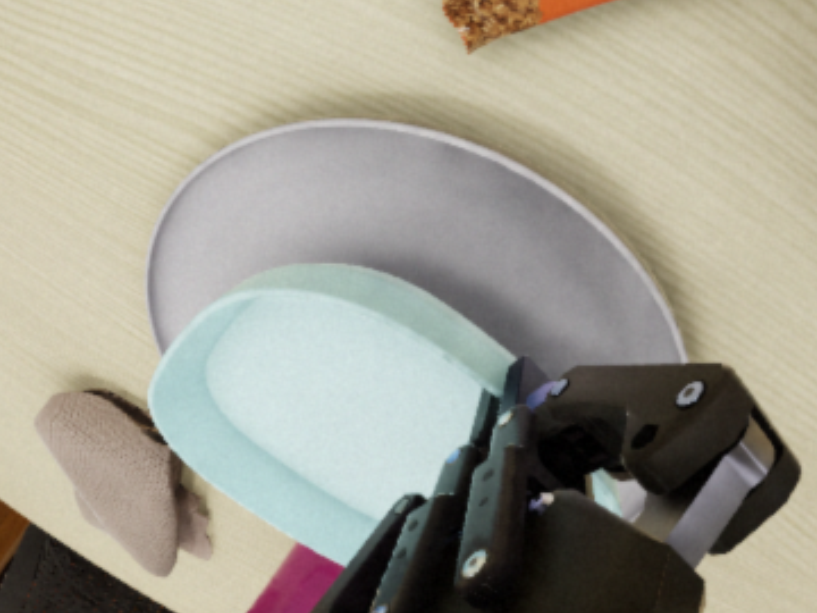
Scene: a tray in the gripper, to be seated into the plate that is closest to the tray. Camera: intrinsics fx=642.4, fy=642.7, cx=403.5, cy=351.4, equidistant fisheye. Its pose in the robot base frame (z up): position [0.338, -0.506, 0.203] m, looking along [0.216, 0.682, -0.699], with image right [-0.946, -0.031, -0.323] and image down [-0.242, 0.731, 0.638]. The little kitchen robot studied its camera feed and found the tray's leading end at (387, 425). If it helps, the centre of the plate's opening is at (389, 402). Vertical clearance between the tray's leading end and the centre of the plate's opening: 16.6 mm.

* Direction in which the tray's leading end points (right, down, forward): [0.32, -0.71, 0.62]
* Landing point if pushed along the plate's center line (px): (400, 398)
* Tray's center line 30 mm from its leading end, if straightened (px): (361, 478)
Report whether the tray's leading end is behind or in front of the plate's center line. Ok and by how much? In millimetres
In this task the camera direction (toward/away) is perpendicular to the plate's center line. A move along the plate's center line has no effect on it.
In front, 5.5 mm
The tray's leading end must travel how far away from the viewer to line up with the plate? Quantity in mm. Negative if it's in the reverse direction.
5.5
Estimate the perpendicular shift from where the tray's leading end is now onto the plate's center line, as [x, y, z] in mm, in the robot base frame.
[5.1, 4.3, 0.0]
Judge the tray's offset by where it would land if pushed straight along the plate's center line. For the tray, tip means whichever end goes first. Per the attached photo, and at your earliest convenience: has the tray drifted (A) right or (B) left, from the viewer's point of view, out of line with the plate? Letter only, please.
A
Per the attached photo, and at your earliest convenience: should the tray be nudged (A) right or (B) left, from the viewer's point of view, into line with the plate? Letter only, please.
B
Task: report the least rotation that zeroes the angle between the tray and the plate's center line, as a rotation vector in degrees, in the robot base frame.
[6, 1, 0]
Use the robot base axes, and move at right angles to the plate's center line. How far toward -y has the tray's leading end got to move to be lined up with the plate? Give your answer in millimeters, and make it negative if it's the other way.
-4.3
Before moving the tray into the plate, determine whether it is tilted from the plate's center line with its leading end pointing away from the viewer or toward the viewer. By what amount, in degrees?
Toward, 6 degrees
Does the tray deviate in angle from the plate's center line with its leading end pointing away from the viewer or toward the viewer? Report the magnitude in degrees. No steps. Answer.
Toward, 6 degrees
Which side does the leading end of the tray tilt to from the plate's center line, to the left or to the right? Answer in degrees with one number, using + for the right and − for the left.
-2
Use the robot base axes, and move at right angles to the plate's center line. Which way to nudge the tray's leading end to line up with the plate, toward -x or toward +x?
+x
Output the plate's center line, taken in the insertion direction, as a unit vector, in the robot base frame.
[0.00, 0.00, -1.00]
